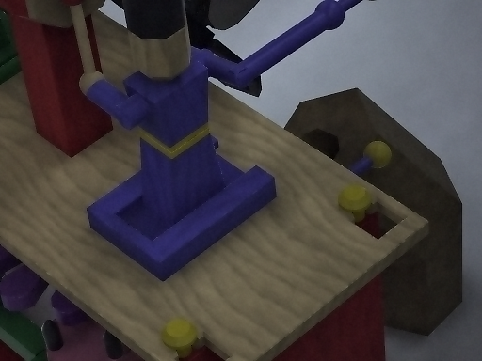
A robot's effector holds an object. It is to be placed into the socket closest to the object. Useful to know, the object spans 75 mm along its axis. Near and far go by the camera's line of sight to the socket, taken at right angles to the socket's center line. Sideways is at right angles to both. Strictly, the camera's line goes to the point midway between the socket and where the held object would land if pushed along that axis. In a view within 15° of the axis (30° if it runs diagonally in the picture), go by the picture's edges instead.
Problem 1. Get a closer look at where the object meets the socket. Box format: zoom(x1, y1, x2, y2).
zoom(190, 0, 450, 260)
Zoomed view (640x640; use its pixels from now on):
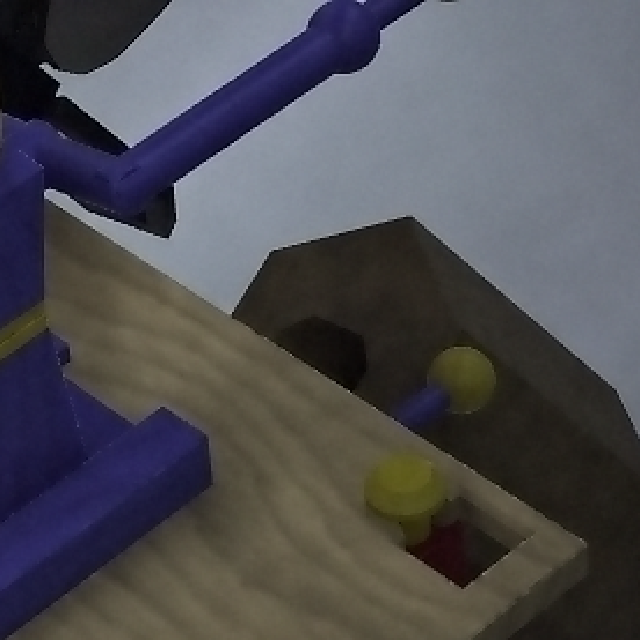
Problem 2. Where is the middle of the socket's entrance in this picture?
[316, 360]
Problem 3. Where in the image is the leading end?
[171, 229]
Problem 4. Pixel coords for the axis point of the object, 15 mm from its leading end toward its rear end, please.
[86, 162]
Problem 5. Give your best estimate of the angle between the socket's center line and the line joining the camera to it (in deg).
49
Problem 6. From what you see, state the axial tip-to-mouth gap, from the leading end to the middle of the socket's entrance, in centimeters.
2.64
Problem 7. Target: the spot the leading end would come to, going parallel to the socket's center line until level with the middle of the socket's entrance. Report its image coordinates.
[299, 331]
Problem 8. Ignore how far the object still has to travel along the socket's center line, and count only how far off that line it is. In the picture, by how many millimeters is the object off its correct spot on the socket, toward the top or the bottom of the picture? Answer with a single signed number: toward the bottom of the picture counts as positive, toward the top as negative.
-1.5 mm
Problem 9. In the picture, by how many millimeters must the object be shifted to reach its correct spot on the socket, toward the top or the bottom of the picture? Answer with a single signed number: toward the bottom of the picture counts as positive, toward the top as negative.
+1.5 mm
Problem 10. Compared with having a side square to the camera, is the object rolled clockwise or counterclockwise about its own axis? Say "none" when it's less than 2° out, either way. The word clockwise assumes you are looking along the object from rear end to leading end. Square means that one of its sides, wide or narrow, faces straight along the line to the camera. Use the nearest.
Counterclockwise
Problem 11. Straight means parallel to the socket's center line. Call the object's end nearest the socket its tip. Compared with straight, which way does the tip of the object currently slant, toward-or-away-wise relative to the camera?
Toward the camera
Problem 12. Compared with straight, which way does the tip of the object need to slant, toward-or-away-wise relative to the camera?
Away from the camera
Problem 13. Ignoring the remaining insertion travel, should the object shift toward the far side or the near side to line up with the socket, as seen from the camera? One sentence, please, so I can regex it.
It should shift toward the near side.
